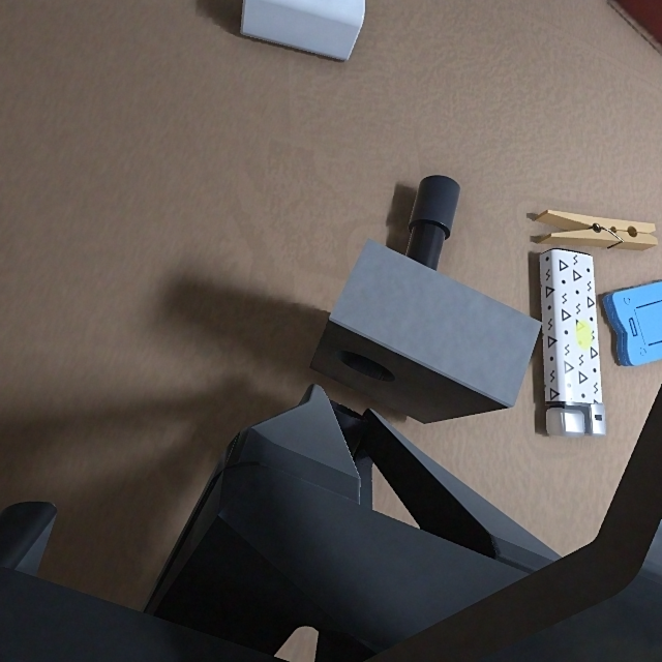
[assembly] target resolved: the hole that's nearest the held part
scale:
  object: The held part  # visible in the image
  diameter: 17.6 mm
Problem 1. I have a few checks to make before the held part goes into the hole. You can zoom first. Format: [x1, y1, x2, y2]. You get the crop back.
[300, 320, 430, 450]
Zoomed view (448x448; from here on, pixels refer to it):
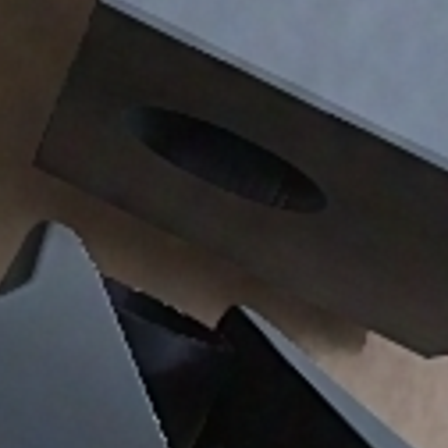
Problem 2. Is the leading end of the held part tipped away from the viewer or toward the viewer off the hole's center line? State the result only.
toward
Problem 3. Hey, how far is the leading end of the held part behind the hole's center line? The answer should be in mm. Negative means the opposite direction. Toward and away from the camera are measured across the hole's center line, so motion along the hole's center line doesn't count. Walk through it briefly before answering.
Leading end at [147, 307], hole at [222, 160]
Gap along the axis ≈ 12.7 mm
Pushed straight in, it lands at [204, 181]
Its miss has a component of 26.7 px away from the viewer
Scale that way ≈ 2.71 px/mm
Offset = 26.7 / 2.71 = 9.9 mm
So: +9.9
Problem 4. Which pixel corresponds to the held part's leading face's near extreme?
[141, 319]
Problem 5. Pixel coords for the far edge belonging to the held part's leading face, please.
[152, 296]
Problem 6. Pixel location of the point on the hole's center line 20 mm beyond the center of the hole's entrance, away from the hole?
[125, 375]
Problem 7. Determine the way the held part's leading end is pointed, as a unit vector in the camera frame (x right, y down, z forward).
[0.42, -0.91, 0.02]
